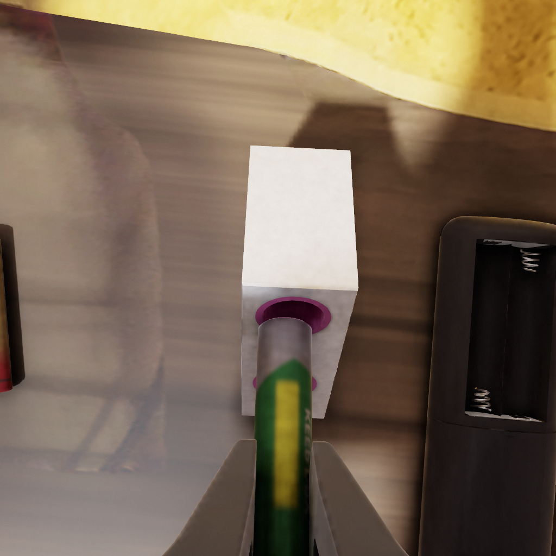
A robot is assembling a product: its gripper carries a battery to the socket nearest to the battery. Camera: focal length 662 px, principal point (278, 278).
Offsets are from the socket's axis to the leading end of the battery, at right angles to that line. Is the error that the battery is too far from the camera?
Yes

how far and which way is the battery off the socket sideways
1.5 mm left

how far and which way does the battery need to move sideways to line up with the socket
1.5 mm right

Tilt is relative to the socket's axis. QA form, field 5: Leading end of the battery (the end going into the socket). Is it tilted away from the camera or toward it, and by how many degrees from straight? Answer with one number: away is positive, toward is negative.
-5°

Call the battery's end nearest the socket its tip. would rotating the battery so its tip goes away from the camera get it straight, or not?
yes
